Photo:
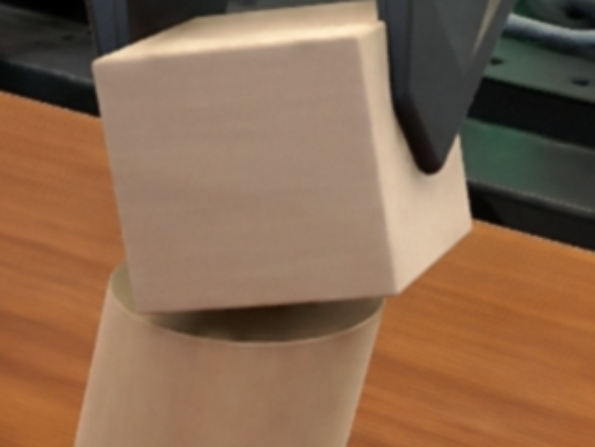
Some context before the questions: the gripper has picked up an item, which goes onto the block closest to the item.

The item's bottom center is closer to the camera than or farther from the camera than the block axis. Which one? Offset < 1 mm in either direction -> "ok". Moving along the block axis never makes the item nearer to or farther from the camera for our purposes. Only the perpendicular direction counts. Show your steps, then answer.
Bottom at (310, 272), block at (248, 283)
Gap along the axis ≈ 5.1 mm
Pushed straight on, it lands at (308, 314)
Its miss has a component of 27.2 px closer to the camera
Scale that way ≈ 3.57 px/mm
Offset = 27.2 / 3.57 = 7.6 mm
Answer: closer
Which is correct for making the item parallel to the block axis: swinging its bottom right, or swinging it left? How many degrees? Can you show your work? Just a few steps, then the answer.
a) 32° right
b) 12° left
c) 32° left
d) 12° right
Bottom at (310, 272)
20 mm back along its center line: (282, 98)
If it were straight, that would be at (321, 104)
The difference has a component of 39.0 px left
At about 9.2 px/mm, that's 39.0 / 9.2 = 4.2 mm
Its upper end leans asin(4.2 / 20) = 12° that way, so its bottom points right
Answer: b
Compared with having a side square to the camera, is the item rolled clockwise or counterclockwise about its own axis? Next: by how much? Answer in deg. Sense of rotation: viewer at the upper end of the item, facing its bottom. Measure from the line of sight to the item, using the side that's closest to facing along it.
22° clockwise
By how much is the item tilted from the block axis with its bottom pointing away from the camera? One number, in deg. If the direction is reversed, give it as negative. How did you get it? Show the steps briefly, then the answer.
If it were straight, the item would be seen about 67° from end-on
It's seen about 77° from end-on
Its upper end leans 77 - 67 = 10° farther from the camera, so its bottom points closer to the camera
Answer: -10
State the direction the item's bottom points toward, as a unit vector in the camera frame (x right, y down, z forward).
[0.13, 0.97, 0.21]
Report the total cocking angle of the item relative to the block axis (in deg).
16
